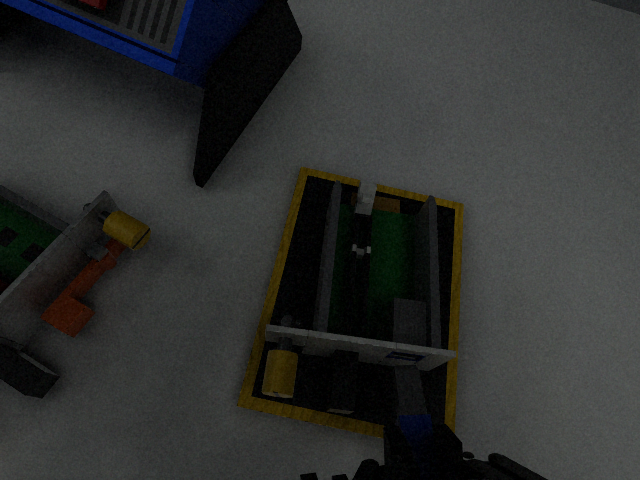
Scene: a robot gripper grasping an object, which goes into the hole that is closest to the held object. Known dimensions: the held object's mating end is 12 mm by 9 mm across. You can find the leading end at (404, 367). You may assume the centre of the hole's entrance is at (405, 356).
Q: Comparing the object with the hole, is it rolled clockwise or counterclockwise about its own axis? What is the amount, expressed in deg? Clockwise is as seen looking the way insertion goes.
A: Counterclockwise, 6°

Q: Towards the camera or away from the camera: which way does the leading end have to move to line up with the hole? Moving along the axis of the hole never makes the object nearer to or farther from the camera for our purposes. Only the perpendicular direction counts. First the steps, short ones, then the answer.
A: Leading end at (404, 367), hole at (405, 356)
Gap along the axis ≈ 6.0 mm
Pushed straight in, it lands at (404, 355)
Its miss has a component of 1.6 px towards the camera
Scale that way ≈ 0.49 px/mm
Offset = 1.6 / 0.49 = 3.3 mm
=> Away

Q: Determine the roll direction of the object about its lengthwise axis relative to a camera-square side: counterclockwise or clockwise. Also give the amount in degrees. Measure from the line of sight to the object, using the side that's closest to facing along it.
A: Clockwise, 13°

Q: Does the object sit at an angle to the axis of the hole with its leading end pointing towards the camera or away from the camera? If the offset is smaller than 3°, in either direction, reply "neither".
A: Away

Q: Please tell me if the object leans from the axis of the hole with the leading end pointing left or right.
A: Left

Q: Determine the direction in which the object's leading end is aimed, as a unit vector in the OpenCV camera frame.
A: [-0.03, -0.80, 0.59]

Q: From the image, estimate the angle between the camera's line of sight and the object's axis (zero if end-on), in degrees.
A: 72°

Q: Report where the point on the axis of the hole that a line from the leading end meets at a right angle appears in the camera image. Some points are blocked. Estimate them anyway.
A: (405, 368)
